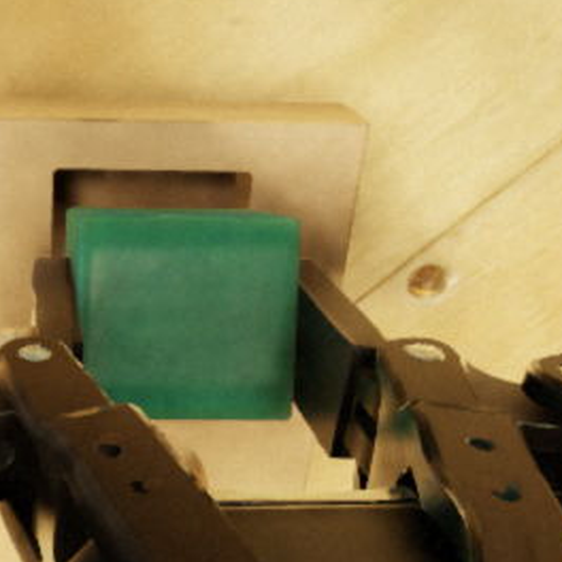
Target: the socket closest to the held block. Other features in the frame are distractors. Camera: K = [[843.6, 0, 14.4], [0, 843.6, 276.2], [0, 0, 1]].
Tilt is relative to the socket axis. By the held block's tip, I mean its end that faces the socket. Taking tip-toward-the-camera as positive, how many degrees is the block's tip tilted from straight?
-15 degrees
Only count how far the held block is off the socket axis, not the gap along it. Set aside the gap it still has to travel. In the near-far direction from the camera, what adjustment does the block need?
Move it nearer the camera.
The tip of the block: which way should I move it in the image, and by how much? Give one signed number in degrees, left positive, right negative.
-9°
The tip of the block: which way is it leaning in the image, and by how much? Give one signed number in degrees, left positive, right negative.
9°
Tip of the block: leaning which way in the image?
Left
